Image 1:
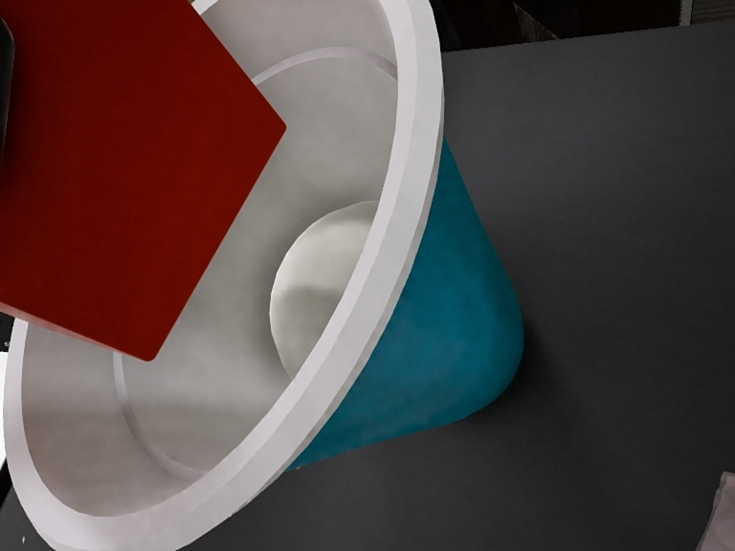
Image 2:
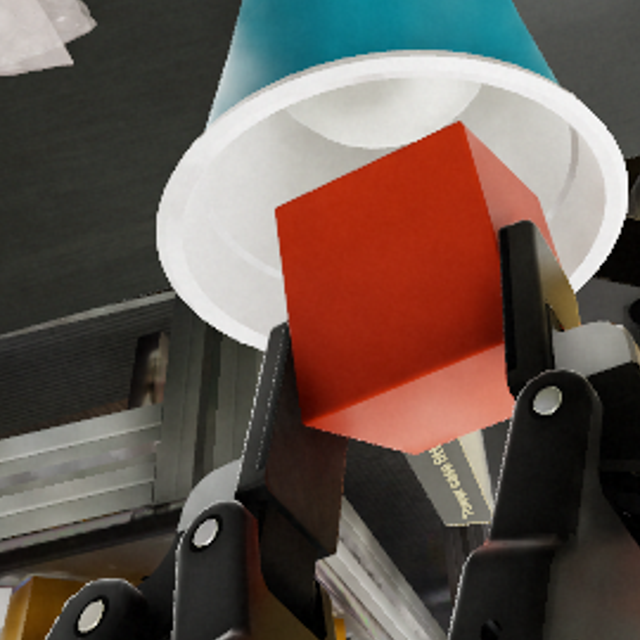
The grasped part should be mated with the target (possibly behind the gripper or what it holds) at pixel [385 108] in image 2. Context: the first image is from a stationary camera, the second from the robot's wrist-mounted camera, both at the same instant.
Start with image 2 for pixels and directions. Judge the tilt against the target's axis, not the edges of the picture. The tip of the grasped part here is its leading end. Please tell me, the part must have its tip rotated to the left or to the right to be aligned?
To the right.
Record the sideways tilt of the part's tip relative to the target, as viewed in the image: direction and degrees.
Left, 5.0°
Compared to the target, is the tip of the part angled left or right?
Left.
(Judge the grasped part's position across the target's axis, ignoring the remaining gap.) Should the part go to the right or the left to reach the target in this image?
The left
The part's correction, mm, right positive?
-3.8 mm
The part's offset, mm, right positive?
3.8 mm
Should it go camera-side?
No.
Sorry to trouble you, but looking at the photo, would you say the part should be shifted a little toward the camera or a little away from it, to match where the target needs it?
away
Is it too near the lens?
Yes
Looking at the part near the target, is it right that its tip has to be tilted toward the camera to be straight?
No
